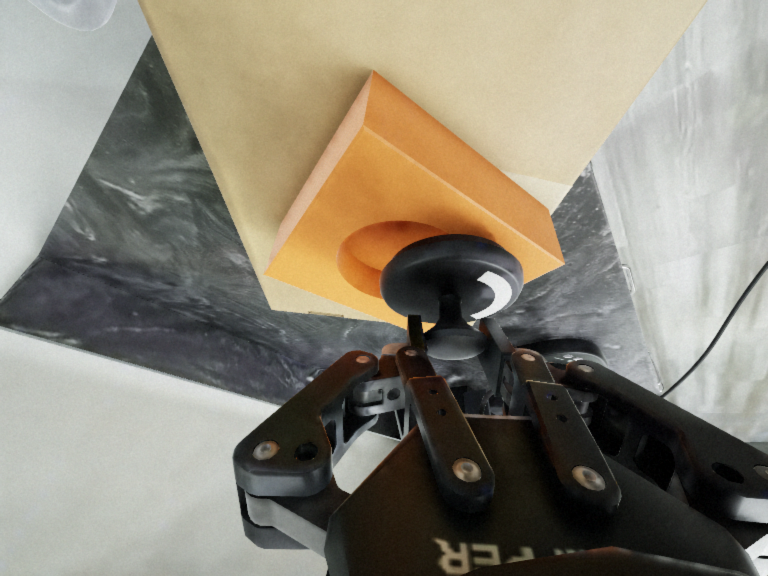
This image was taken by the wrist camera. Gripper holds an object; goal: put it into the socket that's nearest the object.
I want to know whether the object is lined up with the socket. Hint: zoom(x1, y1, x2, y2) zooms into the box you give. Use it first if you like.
zoom(230, 30, 610, 410)
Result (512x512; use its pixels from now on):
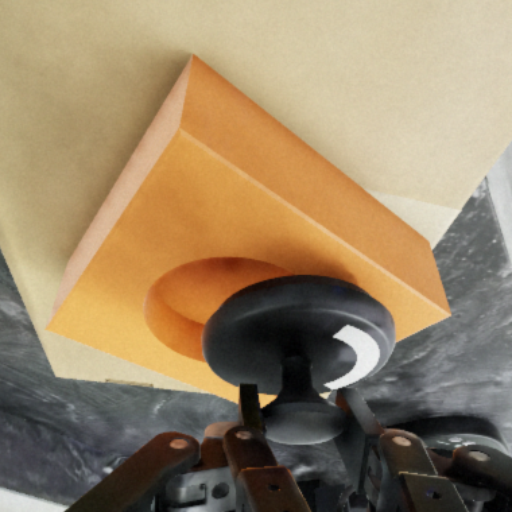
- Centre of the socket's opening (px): [230, 320]
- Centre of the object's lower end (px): [293, 327]
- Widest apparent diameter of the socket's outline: 177 px
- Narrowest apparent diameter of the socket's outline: 108 px
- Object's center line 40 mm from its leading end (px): [299, 418]
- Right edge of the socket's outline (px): [319, 319]
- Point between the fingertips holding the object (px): [294, 408]
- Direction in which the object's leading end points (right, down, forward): [0.05, -0.86, 0.50]
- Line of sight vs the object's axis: 57°
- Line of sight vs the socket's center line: 53°
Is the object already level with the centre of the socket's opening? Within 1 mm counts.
No
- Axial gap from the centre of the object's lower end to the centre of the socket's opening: 6.9 mm
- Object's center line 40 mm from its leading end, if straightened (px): [298, 416]
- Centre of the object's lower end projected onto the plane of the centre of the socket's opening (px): [293, 314]
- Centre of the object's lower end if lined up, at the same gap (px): [229, 333]
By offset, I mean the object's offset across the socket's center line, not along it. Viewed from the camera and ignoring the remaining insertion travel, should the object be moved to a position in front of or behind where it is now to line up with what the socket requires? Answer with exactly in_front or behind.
behind
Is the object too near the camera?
Yes
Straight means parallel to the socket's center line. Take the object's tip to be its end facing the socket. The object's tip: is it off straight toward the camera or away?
Toward, by 3°.
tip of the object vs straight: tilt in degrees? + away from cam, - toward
-3°
